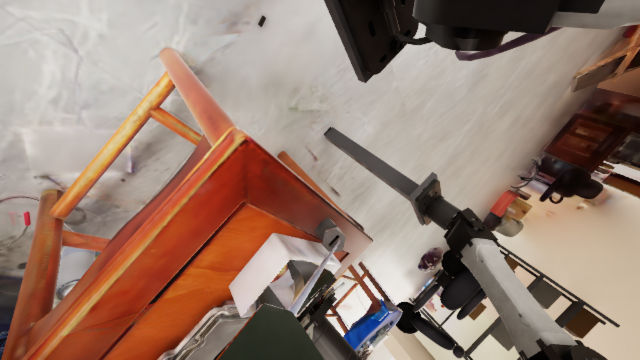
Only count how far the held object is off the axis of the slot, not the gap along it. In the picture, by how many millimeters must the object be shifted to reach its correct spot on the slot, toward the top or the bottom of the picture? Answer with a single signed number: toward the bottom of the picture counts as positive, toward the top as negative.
-5.9 mm
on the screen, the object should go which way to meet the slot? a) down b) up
b
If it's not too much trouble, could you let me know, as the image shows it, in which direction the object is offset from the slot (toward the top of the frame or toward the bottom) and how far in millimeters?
Toward the bottom of the frame, 5.9 mm
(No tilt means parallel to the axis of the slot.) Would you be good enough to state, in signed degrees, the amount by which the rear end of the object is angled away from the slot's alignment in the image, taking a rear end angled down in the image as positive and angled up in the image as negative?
-2°
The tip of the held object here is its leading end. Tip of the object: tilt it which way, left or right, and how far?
3° to the left
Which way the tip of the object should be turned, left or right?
It should be turned to the left.
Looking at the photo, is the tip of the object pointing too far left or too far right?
It's pointing too far right.
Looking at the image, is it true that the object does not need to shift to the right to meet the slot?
Yes
